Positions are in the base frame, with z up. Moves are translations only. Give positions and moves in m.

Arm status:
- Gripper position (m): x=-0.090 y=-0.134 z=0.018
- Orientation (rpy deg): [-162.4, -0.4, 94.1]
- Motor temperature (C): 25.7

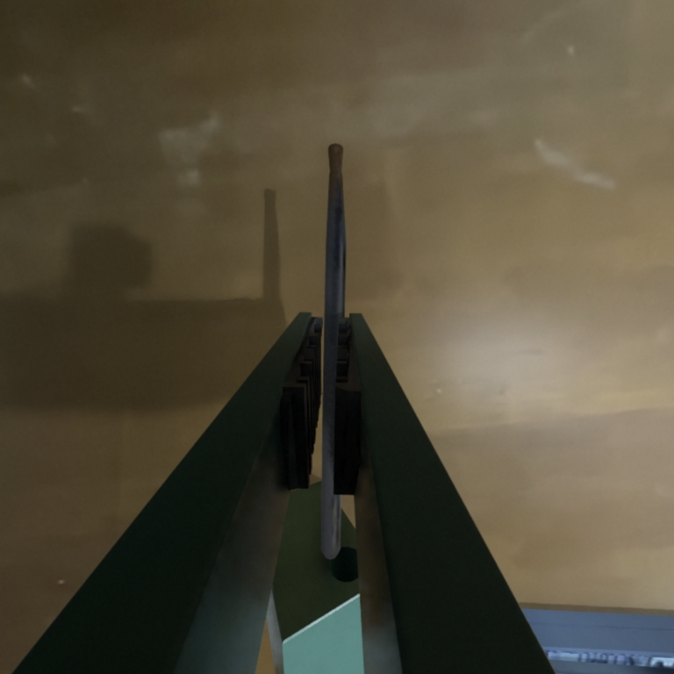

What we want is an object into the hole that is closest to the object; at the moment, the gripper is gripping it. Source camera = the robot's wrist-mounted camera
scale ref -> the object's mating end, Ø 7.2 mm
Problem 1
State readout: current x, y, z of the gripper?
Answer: x=-0.090 y=-0.134 z=0.018
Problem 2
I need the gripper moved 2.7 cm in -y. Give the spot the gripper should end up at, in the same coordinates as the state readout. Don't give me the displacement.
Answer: x=-0.090 y=-0.161 z=0.018
